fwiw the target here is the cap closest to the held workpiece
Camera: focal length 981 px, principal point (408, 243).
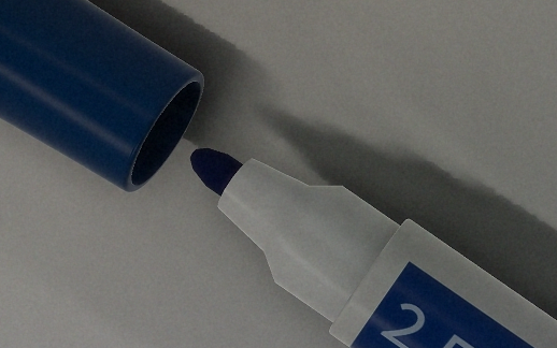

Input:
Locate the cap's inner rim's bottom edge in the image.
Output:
(135, 185)
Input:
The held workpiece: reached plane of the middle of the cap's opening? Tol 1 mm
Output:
No
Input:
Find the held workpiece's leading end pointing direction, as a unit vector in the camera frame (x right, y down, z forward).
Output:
[-0.82, -0.57, 0.02]
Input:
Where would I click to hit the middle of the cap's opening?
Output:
(166, 133)
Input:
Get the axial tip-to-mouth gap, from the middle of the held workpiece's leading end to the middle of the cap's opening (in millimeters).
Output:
4.2
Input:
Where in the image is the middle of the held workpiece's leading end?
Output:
(192, 152)
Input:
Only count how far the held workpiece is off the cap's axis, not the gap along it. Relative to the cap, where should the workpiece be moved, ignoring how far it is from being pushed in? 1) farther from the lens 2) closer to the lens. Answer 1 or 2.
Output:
1
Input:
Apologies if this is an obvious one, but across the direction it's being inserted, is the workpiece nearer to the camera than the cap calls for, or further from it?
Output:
nearer
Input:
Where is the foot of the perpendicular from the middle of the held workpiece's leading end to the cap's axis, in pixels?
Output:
(198, 152)
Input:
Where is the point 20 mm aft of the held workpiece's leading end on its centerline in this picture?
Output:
(338, 254)
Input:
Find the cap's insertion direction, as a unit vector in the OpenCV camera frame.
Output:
[-0.85, -0.52, -0.03]
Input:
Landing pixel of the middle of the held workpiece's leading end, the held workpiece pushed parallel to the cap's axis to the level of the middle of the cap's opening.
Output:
(160, 133)
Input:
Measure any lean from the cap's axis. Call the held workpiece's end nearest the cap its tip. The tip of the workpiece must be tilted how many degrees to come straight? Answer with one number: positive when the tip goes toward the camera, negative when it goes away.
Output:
+2°
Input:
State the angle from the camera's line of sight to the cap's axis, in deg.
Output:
77
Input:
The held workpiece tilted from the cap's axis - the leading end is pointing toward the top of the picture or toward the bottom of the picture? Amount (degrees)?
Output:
3° up
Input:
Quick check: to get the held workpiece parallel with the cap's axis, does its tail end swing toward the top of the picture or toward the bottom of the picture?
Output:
Up
